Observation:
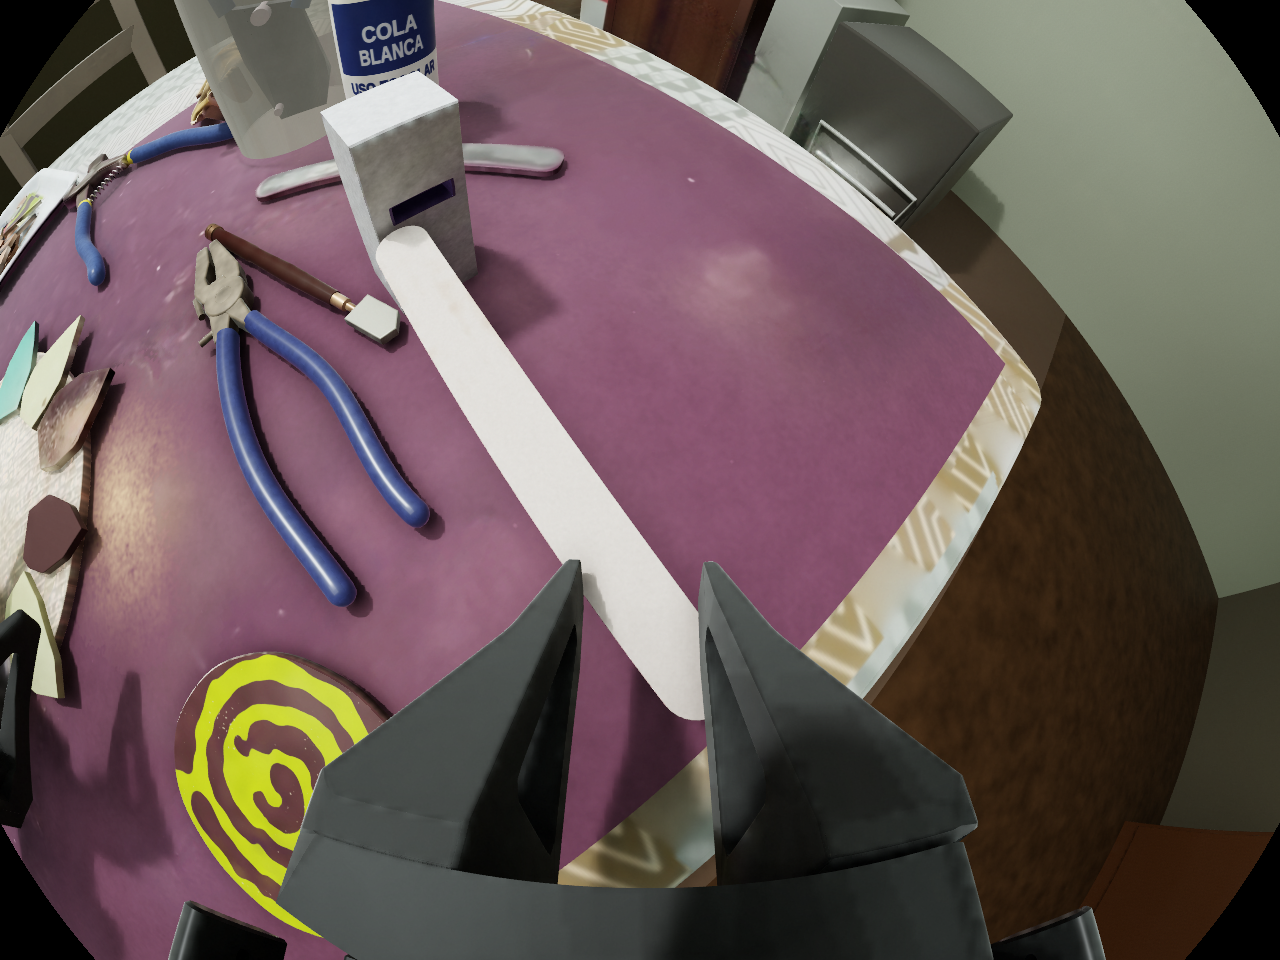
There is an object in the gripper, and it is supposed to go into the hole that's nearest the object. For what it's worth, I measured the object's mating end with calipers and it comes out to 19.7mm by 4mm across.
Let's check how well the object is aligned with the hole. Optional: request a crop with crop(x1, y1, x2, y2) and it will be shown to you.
crop(240, 140, 480, 380)
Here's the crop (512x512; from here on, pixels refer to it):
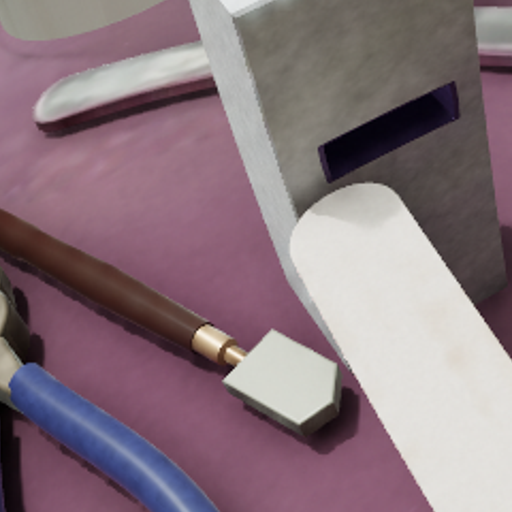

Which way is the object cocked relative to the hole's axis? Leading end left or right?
Right

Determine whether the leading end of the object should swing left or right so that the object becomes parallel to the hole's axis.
Left

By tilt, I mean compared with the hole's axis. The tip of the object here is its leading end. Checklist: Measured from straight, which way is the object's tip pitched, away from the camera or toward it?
The tip is pitched 3.2° away from the camera.

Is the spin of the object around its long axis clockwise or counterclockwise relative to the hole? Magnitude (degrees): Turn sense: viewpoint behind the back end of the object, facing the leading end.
Counterclockwise, 7.8°

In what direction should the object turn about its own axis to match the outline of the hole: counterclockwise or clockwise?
Clockwise

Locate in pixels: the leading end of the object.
(329, 202)

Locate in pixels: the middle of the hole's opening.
(390, 131)

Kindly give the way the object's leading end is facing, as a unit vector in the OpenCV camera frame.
[-0.58, -0.79, 0.19]

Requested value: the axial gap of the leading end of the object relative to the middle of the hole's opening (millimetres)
2.5 mm

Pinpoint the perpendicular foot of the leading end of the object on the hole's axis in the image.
(397, 138)

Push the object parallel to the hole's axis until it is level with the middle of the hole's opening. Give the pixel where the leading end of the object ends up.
(323, 195)

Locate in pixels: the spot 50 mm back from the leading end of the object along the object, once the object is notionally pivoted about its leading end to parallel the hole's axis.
(475, 389)

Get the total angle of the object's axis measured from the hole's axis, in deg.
4.9°
